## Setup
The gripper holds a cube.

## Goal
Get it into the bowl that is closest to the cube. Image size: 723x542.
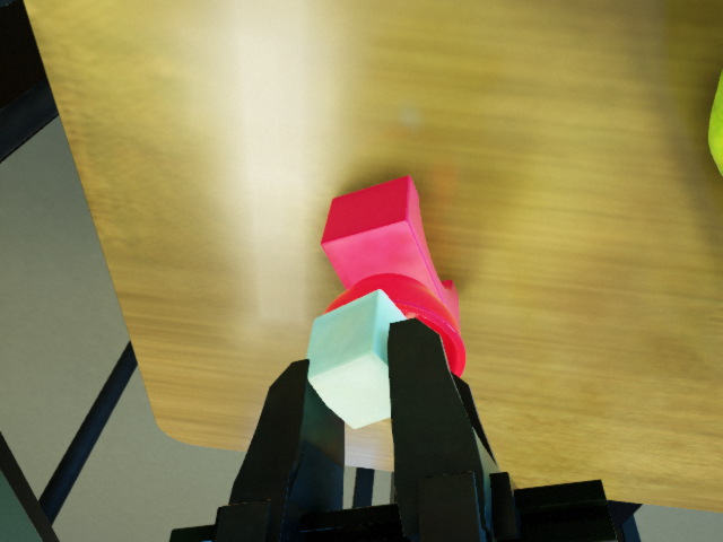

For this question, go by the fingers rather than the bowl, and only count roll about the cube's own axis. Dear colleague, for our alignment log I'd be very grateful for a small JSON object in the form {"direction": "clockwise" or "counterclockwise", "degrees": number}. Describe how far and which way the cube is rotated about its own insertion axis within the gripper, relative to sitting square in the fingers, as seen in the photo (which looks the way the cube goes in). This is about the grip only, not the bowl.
{"direction": "counterclockwise", "degrees": 12}
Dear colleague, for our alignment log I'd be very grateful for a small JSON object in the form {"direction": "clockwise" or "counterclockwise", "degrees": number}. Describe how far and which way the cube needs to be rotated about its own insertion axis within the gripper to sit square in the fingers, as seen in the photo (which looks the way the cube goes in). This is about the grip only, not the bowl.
{"direction": "clockwise", "degrees": 12}
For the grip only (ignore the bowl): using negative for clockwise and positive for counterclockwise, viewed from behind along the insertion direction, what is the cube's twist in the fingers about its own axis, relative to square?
12°
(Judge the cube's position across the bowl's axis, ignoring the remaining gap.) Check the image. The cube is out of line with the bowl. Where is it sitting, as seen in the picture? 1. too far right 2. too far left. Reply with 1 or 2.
2
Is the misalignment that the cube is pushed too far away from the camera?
No
